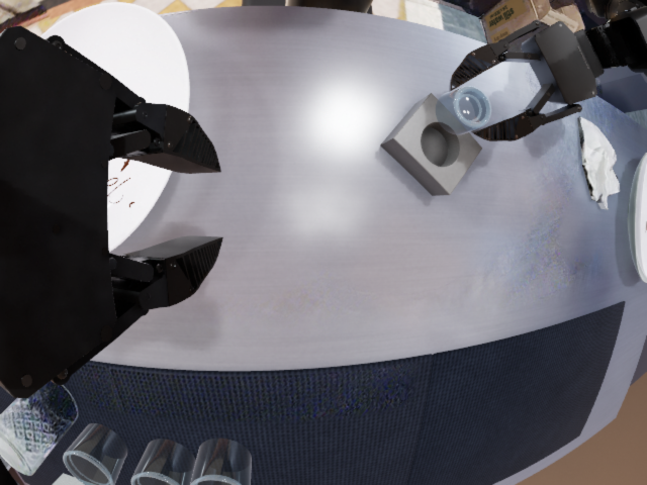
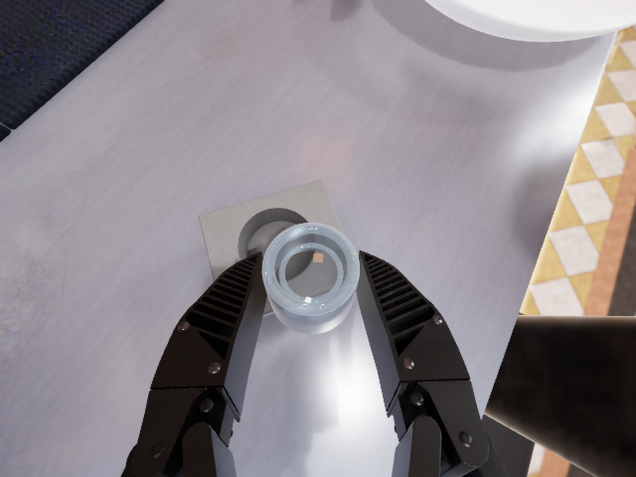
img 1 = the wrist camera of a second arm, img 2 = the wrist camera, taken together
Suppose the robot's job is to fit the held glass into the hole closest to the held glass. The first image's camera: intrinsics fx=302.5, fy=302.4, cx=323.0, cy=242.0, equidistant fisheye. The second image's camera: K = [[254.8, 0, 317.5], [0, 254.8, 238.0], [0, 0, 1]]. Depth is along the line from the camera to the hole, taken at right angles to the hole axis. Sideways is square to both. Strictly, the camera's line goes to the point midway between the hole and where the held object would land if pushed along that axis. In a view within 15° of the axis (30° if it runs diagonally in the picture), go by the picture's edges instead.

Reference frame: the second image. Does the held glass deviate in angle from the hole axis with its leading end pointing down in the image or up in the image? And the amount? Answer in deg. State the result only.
9.9° down
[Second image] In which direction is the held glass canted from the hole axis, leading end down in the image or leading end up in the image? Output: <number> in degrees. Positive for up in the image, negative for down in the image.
-9.9
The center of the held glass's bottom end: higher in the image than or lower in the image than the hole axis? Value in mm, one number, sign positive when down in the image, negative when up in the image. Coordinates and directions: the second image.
31.0
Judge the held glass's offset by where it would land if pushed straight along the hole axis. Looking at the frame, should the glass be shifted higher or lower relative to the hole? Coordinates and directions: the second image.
Higher
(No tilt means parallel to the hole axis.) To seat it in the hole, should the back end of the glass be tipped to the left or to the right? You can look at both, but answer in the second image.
right
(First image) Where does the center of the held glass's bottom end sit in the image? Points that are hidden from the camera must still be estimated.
(455, 113)
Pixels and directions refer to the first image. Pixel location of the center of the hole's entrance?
(440, 144)
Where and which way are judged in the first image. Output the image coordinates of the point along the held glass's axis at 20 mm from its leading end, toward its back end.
(463, 110)
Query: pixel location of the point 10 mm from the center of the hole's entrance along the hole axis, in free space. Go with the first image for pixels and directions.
(445, 142)
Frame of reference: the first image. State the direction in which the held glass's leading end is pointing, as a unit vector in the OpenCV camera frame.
[-0.02, -0.23, 0.97]
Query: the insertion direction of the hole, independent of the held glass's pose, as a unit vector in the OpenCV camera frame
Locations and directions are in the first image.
[-0.15, -0.12, 0.98]
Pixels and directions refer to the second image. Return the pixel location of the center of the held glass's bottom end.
(311, 289)
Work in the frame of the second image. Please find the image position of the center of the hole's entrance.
(277, 243)
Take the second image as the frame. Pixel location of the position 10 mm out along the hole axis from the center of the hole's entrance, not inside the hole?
(275, 239)
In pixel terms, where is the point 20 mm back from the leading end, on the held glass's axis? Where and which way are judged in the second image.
(311, 279)
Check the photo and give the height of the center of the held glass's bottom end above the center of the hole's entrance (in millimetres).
11.7
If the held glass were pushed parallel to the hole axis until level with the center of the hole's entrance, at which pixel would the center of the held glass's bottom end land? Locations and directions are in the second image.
(311, 291)
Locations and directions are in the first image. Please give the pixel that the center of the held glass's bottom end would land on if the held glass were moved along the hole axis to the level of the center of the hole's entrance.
(450, 115)
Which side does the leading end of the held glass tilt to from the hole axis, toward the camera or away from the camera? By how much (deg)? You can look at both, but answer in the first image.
9.7° away
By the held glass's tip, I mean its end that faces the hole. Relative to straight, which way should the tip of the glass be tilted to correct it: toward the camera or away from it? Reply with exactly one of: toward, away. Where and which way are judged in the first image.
toward
